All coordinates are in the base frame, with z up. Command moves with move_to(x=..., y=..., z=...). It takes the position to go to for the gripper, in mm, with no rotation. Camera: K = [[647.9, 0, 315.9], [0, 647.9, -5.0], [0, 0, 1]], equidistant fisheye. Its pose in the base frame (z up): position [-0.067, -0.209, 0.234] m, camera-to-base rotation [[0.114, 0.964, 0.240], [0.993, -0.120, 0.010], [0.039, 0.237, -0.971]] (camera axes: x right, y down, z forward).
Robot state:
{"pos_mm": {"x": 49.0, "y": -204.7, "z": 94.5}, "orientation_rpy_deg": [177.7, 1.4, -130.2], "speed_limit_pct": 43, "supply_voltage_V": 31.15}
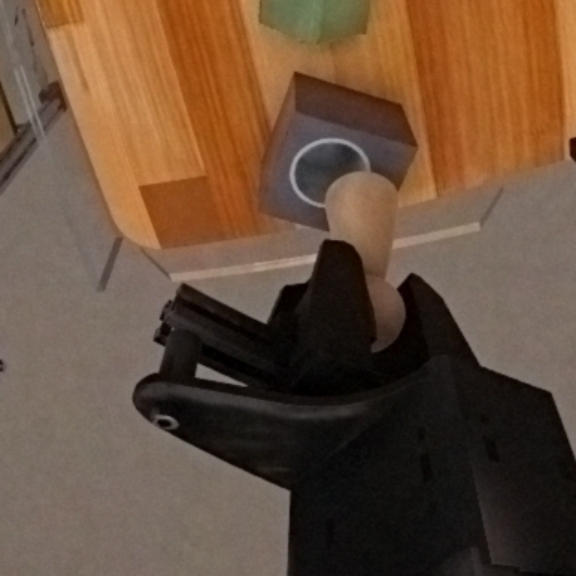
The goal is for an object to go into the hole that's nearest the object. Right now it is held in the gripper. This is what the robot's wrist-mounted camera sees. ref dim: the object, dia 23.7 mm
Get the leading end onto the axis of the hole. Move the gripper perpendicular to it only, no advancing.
move_to(x=47.7, y=-213.6, z=94.5)
